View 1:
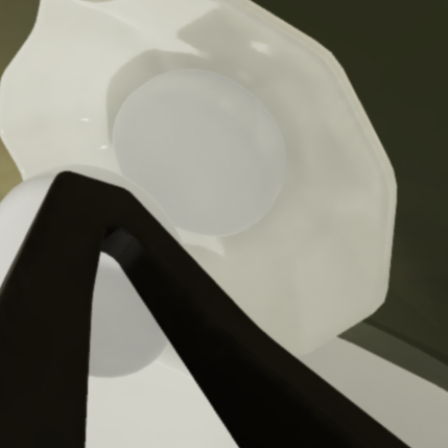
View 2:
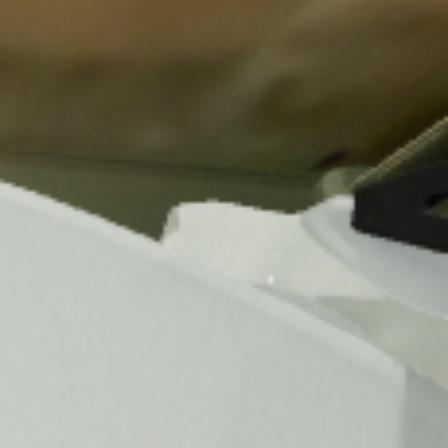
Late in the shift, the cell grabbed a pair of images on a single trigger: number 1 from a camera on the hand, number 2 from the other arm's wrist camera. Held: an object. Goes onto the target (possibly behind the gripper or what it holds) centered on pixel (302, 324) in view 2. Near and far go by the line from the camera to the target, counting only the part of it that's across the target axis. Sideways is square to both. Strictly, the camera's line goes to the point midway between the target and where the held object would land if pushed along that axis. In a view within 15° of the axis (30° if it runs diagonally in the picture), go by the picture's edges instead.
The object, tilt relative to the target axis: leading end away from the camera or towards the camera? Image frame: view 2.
towards
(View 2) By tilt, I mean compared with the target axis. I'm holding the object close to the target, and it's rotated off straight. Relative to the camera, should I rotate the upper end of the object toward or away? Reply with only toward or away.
toward
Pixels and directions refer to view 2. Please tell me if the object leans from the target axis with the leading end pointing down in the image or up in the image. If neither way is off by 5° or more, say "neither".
up
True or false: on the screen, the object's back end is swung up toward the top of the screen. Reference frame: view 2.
False
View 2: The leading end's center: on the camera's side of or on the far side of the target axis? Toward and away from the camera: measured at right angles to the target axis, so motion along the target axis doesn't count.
camera's side
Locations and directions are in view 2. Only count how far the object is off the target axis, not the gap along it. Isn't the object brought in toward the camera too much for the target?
Yes
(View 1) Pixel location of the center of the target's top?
(181, 167)
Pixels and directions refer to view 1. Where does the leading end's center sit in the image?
(96, 256)
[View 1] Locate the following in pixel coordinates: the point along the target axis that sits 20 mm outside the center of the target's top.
(139, 211)
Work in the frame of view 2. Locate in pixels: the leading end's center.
(368, 266)
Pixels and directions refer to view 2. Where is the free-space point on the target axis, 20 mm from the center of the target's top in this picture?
(360, 290)
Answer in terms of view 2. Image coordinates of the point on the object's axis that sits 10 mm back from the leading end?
(408, 248)
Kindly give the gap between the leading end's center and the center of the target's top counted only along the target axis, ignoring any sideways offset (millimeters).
31 mm
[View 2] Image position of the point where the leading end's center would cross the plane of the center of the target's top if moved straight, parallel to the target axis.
(278, 321)
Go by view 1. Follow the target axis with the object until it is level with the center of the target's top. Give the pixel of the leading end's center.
(165, 184)
